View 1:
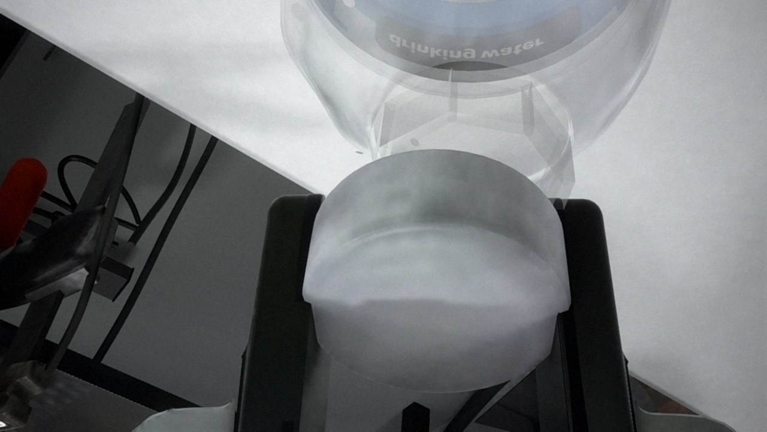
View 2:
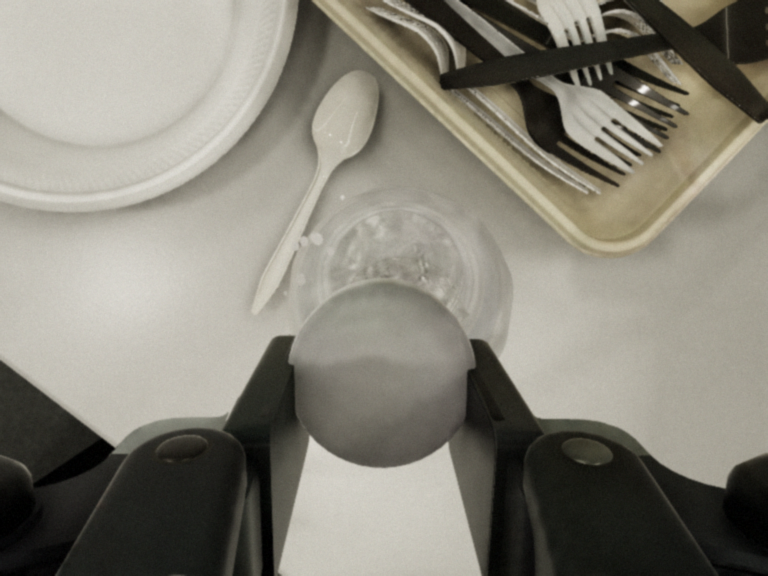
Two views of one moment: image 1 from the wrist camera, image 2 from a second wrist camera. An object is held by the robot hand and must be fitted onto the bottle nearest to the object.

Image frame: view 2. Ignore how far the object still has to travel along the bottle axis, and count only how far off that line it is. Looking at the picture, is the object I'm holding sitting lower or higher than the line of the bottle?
lower
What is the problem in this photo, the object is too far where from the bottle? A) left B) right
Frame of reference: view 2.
A
